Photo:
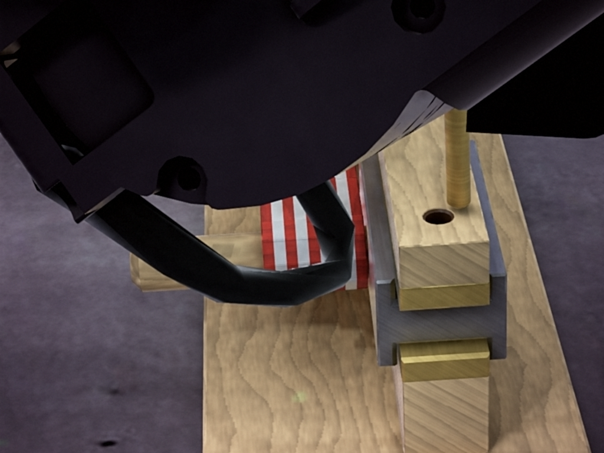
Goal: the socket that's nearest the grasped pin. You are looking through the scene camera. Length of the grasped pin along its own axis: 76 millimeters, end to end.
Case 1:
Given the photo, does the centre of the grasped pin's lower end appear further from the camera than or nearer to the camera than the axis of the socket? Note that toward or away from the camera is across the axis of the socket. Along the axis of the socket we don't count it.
further

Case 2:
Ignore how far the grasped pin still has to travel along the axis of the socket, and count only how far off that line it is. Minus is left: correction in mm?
-5.0 mm

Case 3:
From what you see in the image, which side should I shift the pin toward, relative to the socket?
The left

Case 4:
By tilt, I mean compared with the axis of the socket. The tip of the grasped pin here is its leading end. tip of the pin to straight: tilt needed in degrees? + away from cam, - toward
-6°
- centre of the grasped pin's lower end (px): (458, 204)
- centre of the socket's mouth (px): (438, 216)
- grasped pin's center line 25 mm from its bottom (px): (456, 120)
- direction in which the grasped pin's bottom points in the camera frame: [0.07, 0.80, 0.60]

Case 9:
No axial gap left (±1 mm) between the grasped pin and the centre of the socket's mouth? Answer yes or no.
yes
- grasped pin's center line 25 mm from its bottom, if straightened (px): (458, 115)
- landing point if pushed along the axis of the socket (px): (458, 207)
